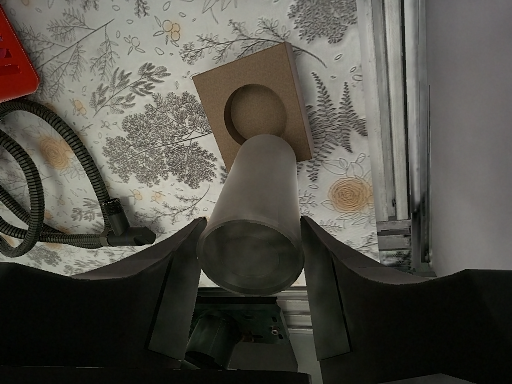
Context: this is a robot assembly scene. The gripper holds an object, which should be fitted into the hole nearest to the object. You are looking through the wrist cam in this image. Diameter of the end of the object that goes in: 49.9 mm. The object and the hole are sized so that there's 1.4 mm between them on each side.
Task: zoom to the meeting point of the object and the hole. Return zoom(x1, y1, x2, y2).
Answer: zoom(70, 30, 380, 340)
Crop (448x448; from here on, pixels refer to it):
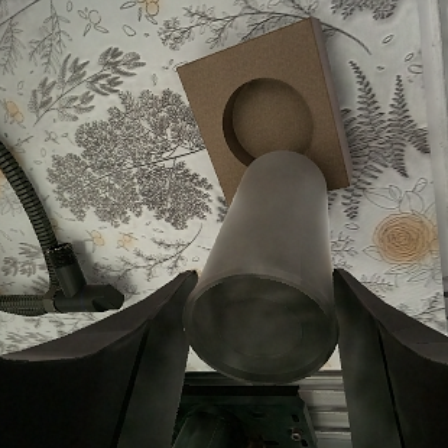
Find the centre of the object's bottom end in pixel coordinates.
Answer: (283, 191)
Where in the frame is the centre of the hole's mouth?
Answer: (266, 128)
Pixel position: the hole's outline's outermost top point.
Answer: (266, 77)
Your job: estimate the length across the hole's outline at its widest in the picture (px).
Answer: 97 px
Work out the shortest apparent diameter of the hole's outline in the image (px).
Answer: 90 px
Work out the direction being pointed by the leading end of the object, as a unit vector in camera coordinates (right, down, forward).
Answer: [0.10, -0.51, 0.85]
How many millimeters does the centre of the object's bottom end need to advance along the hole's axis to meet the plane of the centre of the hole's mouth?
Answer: 7.3 mm
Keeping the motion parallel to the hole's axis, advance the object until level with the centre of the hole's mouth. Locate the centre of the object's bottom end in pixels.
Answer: (285, 186)
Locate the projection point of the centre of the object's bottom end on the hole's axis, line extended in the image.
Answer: (263, 131)
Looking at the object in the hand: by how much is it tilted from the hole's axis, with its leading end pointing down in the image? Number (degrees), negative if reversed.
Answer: -3
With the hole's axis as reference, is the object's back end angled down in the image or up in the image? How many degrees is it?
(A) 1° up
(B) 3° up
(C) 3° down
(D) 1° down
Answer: C
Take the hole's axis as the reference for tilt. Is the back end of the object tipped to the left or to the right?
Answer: right
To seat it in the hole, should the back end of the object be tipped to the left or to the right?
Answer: left
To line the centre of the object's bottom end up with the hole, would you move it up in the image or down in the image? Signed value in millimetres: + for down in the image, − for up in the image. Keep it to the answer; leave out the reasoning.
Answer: -34.0
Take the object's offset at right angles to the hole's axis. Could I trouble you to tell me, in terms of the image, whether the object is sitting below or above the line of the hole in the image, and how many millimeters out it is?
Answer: Below, 34.0 mm
